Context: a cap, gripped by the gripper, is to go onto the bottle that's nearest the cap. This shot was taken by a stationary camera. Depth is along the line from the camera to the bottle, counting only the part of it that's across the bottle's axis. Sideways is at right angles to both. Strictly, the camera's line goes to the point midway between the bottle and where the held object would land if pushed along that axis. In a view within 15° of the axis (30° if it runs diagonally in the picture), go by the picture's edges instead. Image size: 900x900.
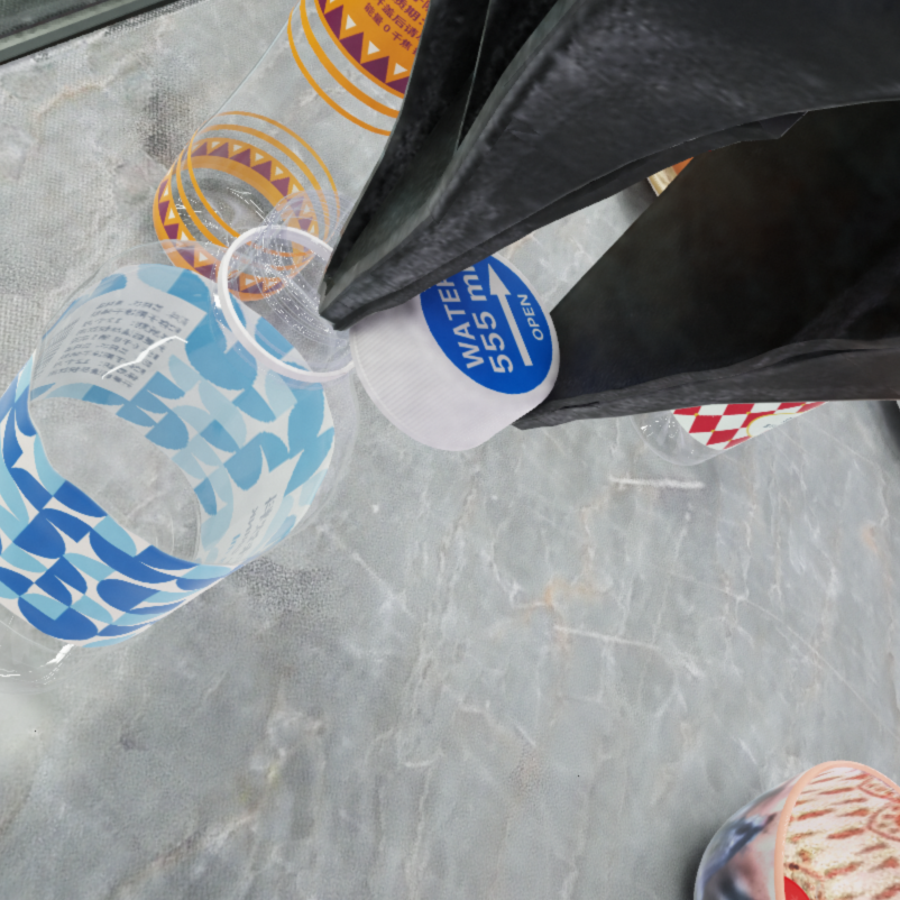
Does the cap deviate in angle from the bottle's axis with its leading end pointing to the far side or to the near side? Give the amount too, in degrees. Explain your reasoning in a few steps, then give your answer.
If it were straight, the cap would be seen about 47° from end-on
It's seen about 47° from end-on
Its rear end leans 47 - 47 = 0°
Answer: 0 deg
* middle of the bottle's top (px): (346, 255)
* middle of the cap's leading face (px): (429, 363)
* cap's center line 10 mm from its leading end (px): (468, 333)
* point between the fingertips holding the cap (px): (434, 381)
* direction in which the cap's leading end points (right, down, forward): [-0.52, 0.42, 0.74]
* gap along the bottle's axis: 1.0 mm
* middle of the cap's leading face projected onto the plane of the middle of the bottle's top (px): (426, 365)
